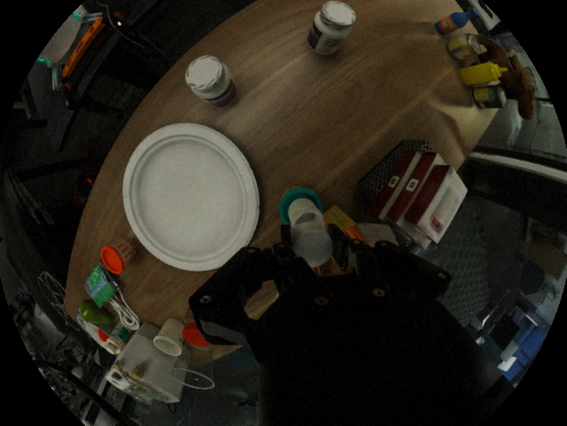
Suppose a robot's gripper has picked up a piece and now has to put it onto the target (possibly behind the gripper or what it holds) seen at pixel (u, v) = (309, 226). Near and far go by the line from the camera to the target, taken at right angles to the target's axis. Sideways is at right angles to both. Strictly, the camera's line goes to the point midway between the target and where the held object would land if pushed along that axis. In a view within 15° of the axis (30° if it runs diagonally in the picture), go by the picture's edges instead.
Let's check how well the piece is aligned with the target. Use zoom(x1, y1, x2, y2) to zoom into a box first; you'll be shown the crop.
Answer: zoom(260, 200, 360, 300)
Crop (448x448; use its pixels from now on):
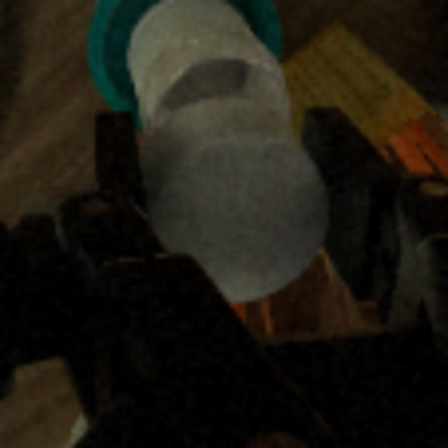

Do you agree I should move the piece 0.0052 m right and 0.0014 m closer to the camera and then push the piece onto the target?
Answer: Yes. It's already straight, so go ahead.

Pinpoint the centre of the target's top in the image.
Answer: (223, 121)

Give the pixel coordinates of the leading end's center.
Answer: (221, 177)

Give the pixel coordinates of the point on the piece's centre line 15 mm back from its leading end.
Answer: (236, 213)

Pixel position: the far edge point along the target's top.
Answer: (249, 178)

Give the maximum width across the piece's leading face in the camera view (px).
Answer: 171

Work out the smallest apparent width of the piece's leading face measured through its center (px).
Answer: 152

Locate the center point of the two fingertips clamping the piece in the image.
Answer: (216, 154)

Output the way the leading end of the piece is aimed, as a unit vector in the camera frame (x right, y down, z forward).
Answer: [-0.06, -0.30, 0.95]

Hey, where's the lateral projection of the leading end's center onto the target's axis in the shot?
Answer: (242, 160)

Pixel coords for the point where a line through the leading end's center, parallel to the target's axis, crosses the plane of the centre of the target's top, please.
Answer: (203, 137)
